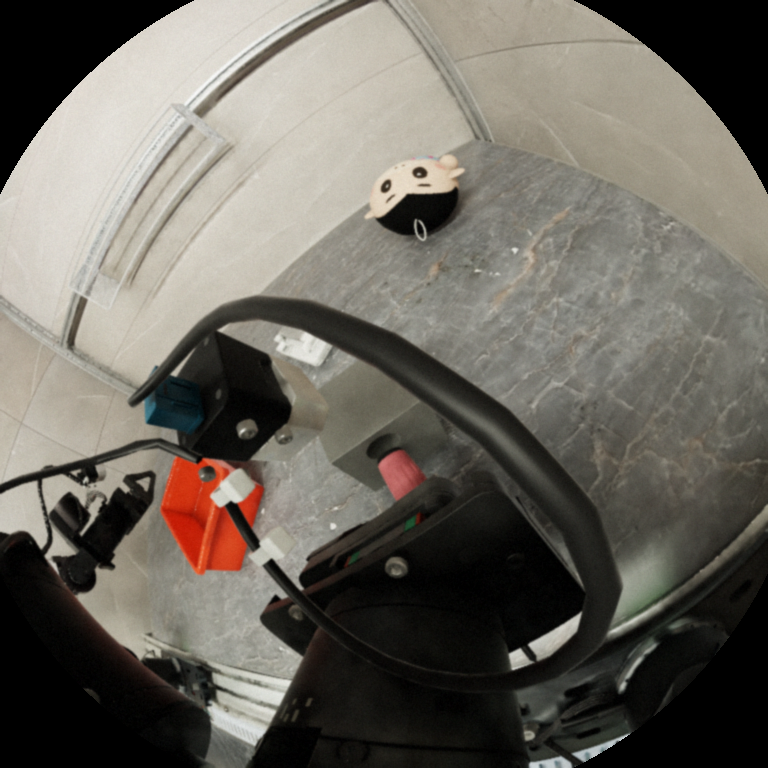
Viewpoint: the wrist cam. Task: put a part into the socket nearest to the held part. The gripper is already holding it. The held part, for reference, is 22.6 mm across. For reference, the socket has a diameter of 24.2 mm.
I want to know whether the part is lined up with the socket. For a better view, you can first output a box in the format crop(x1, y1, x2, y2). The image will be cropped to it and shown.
crop(340, 400, 440, 500)
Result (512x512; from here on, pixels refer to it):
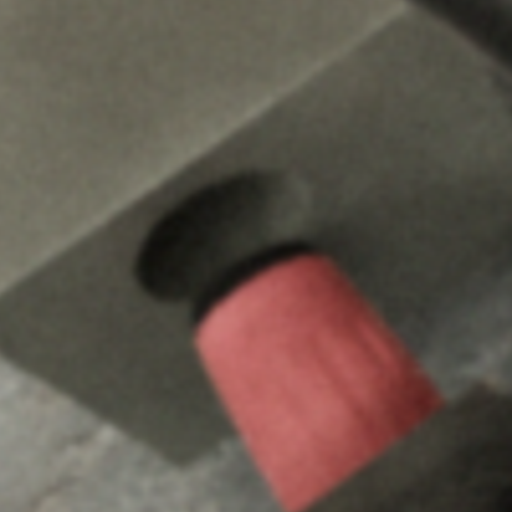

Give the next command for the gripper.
Tilt the part's tail end 2° left and 11° towards the camera, pivoting on its leading end. Then guide it straight in.
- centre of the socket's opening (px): [224, 238]
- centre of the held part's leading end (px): [245, 274]
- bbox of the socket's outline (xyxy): [135, 171, 309, 301]
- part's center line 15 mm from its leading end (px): [309, 372]
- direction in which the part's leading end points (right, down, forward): [-0.51, -0.69, 0.51]
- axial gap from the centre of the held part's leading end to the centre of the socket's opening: 0.006 m
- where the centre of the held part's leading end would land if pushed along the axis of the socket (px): [224, 240]
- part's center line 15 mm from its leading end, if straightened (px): [300, 367]
